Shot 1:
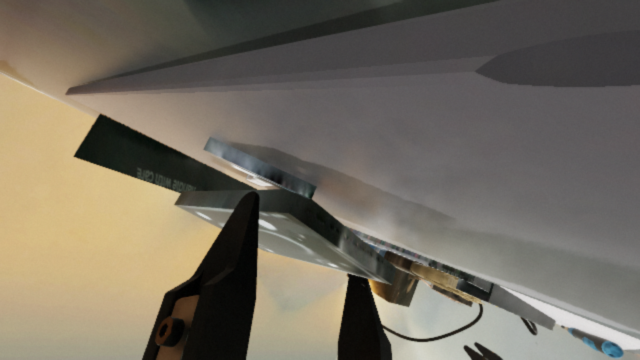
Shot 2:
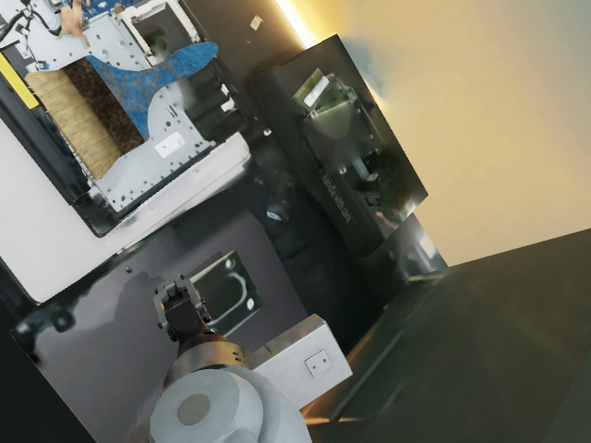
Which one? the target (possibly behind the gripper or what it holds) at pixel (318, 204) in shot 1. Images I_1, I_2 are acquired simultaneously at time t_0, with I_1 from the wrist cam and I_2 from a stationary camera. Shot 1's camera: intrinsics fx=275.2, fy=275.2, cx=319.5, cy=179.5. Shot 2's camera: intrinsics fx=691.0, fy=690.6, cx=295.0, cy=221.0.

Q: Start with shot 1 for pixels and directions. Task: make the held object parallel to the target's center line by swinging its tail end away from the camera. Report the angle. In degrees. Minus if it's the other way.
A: 13.7
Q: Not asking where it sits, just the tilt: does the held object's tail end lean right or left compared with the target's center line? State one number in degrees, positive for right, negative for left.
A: 1.3
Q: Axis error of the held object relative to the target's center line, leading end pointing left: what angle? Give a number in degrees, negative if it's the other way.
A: 1.3
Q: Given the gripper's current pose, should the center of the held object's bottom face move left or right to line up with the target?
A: Right
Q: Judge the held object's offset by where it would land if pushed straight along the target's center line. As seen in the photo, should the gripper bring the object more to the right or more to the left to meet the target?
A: It should bring it more to the right.
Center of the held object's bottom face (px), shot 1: (278, 224)
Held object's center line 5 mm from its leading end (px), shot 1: (273, 234)
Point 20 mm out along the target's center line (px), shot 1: (301, 242)
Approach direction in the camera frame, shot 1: [0.39, -0.91, 0.17]
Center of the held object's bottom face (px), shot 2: (213, 304)
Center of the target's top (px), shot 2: (193, 304)
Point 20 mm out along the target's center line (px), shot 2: (202, 301)
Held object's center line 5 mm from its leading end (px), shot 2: (215, 304)
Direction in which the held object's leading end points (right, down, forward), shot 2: [-0.50, 0.04, 0.87]
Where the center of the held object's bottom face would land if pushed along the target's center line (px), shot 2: (206, 306)
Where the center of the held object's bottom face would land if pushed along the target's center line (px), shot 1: (292, 193)
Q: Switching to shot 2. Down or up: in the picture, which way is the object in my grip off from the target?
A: down
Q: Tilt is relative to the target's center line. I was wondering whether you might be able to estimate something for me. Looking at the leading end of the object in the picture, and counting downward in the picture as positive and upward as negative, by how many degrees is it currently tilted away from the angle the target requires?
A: -10.9°
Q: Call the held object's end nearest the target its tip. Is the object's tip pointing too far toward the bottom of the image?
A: No
